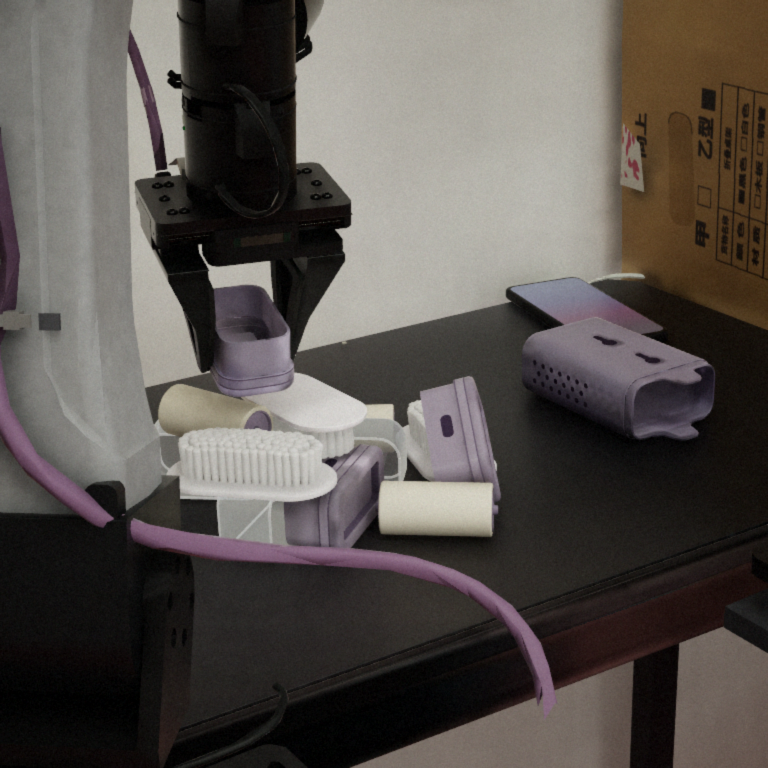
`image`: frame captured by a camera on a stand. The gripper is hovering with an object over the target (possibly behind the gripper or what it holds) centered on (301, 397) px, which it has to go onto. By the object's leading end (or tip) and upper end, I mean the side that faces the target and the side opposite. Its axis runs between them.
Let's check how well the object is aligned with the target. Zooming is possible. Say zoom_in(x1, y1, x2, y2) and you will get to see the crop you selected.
zoom_in(90, 220, 450, 580)
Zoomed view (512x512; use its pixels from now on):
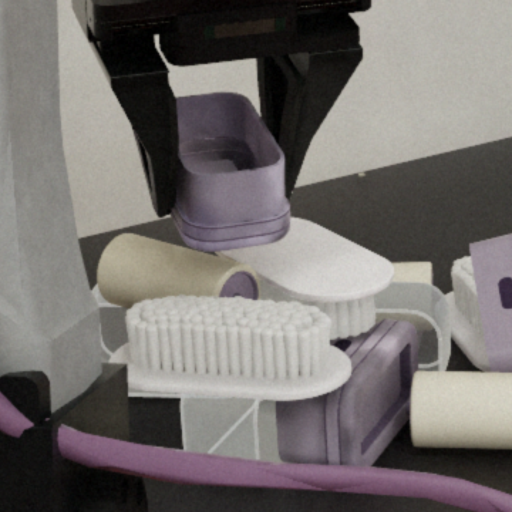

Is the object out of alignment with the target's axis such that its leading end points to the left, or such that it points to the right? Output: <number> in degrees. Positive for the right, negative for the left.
-2

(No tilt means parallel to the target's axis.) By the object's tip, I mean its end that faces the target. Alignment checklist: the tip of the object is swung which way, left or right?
left

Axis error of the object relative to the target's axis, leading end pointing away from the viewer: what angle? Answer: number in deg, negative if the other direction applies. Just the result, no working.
7

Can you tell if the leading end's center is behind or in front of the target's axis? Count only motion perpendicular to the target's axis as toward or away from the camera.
in front

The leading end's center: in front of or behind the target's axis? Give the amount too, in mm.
12.6 mm in front
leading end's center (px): (220, 206)
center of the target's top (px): (301, 252)
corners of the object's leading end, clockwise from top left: (147, 172), (246, 158), (296, 242), (190, 257)
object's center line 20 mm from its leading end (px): (218, 160)
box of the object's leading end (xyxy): [147, 158, 296, 257]
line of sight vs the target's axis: 68°
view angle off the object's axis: 62°
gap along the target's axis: 27.0 mm
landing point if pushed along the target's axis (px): (224, 269)
